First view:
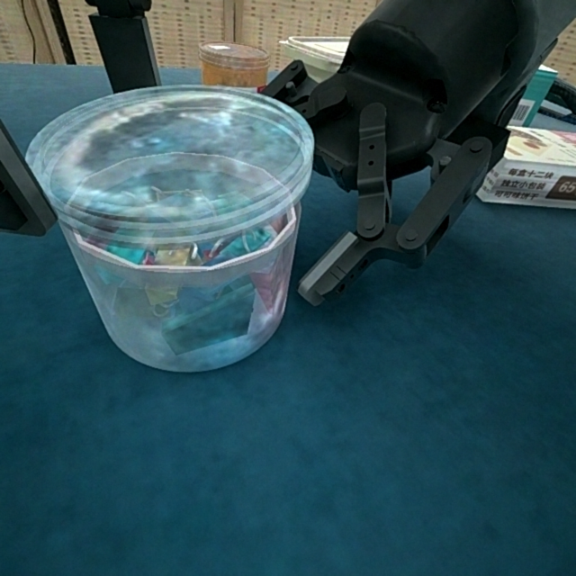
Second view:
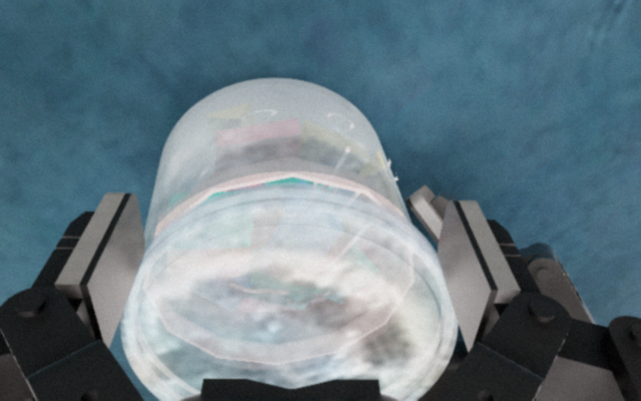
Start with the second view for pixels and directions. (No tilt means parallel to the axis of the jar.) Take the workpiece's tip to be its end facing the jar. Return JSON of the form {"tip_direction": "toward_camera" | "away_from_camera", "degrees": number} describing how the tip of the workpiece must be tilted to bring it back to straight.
{"tip_direction": "toward_camera", "degrees": 5}
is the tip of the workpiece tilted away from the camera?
yes
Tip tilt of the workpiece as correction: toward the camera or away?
As correction, the tip should be tilted 5° toward the camera.
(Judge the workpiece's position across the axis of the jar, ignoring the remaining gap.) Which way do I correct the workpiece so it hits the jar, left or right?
left
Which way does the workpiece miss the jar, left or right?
right
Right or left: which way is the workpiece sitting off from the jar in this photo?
right
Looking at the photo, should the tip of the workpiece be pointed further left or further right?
It should be pointed further left.
